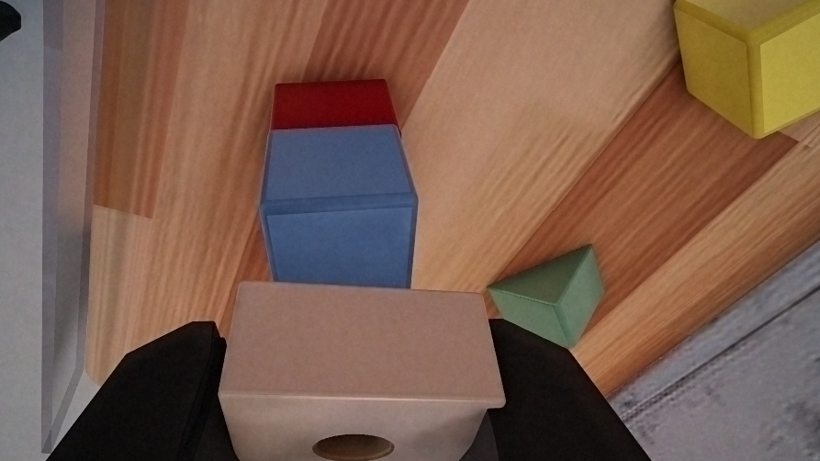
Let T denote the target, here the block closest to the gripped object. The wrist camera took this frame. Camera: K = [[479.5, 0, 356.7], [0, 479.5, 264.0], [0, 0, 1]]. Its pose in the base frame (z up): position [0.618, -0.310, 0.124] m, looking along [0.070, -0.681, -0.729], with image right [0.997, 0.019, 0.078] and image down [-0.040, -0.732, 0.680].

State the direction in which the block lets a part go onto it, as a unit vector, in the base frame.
[0.00, 0.00, -1.00]

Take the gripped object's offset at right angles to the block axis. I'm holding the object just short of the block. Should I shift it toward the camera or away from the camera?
I should shift it away from the camera.

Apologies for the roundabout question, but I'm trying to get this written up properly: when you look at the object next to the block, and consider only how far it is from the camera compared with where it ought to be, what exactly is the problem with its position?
It's too close to the camera

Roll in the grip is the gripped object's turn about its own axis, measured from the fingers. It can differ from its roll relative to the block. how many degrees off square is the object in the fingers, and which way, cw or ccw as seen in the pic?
8° cw

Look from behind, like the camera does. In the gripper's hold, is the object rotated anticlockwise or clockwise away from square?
It's rotated clockwise by 8 degrees.

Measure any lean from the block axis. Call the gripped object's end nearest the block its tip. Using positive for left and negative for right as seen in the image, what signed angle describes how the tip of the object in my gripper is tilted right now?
-4°

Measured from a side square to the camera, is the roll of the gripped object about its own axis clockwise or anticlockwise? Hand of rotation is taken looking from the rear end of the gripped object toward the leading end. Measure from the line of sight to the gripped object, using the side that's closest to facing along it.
clockwise

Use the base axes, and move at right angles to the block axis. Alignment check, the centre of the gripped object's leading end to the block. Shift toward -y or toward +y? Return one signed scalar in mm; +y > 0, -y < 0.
-22

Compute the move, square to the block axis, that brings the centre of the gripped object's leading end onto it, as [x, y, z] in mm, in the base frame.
[0.5, -22.2, 0.0]

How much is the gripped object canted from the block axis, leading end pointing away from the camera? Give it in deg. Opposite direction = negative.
-8

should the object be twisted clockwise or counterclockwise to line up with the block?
counterclockwise

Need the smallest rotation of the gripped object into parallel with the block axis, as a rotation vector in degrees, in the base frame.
[-8, 3, 0]
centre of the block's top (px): (345, 318)
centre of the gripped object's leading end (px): (352, 346)
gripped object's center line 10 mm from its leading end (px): (352, 415)
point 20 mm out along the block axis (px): (351, 404)
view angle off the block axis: 50°
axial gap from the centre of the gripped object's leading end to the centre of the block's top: 24 mm
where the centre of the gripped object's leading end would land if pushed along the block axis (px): (342, 237)
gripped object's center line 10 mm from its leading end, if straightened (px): (357, 410)
